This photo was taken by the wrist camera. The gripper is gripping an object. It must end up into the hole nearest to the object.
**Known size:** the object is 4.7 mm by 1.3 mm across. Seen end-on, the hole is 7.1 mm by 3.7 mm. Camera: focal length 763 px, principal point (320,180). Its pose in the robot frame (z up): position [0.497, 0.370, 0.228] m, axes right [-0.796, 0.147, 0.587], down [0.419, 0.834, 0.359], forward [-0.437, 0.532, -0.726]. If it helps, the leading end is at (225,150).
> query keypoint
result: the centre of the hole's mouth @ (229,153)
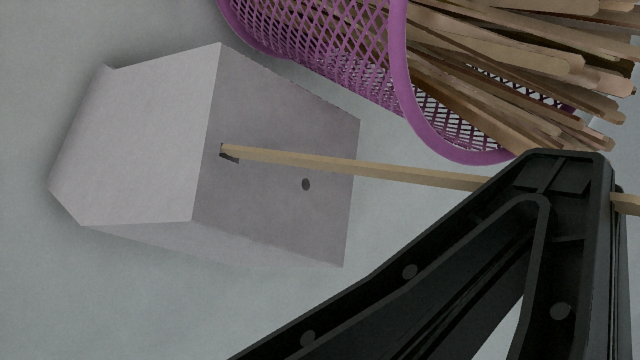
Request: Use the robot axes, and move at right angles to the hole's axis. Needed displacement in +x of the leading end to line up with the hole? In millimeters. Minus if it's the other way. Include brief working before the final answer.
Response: Move down in the image ≈ 1.0 mm, along [0.29, 0.87, 0.39]
Move away from the camera ≈ 6.9 mm, along [-0.89, 0.40, -0.23]
x: 1.0 × 0.29 + 6.9 × -0.89 = -5.9 mm
=> -5.9

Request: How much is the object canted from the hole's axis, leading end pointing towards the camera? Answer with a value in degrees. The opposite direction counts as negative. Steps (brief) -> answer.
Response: Leading end at (225,150)
50 mm back along its center line: (364,168)
If it were straight, that would be at (388,128)
The difference has a component of 23.6 px towards the camera
At about 2.81 px/mm, that's 23.6 / 2.81 = 8.4 mm
Its rear end leans asin(8.4 / 50) = 10° that way, so its leading end points away from the camera
=> -10

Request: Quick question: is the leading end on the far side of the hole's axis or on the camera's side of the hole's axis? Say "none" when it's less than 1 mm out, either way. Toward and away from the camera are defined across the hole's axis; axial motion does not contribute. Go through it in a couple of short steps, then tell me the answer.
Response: Leading end at (225,150), hole at (229,153)
Gap along the axis ≈ 5.7 mm
Pushed straight in, it lands at (210,152)
Its miss has a component of 19.5 px towards the camera
Scale that way ≈ 2.83 px/mm
Offset = 19.5 / 2.83 = 6.9 mm
=> camera's side

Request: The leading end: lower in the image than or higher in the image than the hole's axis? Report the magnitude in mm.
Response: higher, 1.0 mm

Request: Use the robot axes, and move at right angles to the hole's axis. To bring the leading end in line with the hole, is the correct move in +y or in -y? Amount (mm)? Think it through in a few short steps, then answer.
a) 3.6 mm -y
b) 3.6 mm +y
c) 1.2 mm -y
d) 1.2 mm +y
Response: Move down in the image ≈ 1.0 mm, along [0.29, 0.87, 0.39]
Move away from the camera ≈ 6.9 mm, along [-0.89, 0.40, -0.23]
y: 1.0 × 0.87 + 6.9 × 0.4 = 3.6 mm
=> b

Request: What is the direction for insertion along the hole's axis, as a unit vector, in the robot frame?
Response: [0.36, 0.28, -0.89]

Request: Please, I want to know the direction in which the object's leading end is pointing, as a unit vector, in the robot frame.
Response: [0.16, 0.21, -0.97]

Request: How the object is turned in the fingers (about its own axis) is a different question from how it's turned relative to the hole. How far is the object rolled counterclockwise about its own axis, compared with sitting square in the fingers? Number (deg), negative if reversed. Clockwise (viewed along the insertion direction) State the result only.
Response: 9

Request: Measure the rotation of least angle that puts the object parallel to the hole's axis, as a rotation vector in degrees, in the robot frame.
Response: [5, -12, -2]

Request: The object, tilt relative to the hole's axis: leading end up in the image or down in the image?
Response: up

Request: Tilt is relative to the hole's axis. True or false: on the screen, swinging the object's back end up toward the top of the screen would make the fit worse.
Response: False

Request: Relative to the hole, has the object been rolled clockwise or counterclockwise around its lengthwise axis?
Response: clockwise
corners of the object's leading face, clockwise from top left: (219,143), (232,152), (230,156), (217,147)
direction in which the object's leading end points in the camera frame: [-0.66, -0.11, 0.74]
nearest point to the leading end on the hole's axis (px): (245,151)
